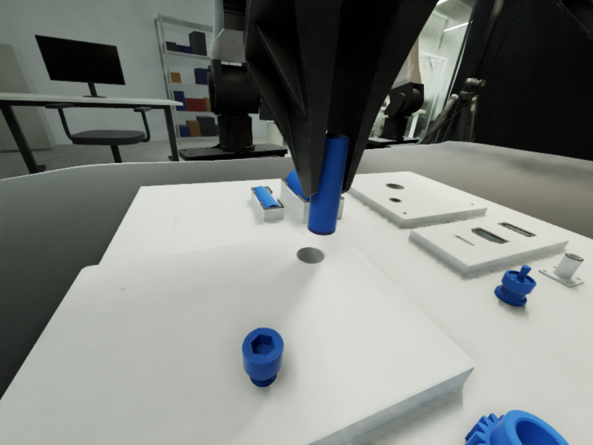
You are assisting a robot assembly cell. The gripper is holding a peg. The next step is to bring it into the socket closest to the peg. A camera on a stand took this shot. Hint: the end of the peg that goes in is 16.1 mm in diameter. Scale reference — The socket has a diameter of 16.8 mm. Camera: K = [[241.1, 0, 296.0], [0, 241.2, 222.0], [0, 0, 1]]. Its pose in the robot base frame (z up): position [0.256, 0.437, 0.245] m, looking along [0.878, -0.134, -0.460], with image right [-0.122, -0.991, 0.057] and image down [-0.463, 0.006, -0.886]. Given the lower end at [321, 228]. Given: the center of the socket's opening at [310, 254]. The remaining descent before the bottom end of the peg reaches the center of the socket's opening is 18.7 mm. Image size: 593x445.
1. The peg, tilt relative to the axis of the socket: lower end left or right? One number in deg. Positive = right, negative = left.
0
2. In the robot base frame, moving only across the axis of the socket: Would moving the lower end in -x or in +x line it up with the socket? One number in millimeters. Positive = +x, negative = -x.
1
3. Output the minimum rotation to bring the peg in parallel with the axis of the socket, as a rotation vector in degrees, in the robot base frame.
[0, 0, 0]
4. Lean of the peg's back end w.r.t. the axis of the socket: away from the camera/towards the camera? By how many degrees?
0°
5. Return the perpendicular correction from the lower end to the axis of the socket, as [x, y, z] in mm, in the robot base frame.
[1.5, 4.4, 0.0]
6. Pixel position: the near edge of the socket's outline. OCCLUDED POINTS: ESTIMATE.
[309, 263]
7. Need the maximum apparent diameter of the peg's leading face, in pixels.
29 px
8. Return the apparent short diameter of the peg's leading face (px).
13 px
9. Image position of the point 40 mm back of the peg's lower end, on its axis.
[330, 156]
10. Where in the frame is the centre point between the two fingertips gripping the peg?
[328, 193]
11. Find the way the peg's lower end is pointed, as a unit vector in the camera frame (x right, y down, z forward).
[-0.06, 0.89, 0.46]
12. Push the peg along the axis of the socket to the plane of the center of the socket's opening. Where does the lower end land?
[318, 256]
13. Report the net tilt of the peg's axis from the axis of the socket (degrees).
0°
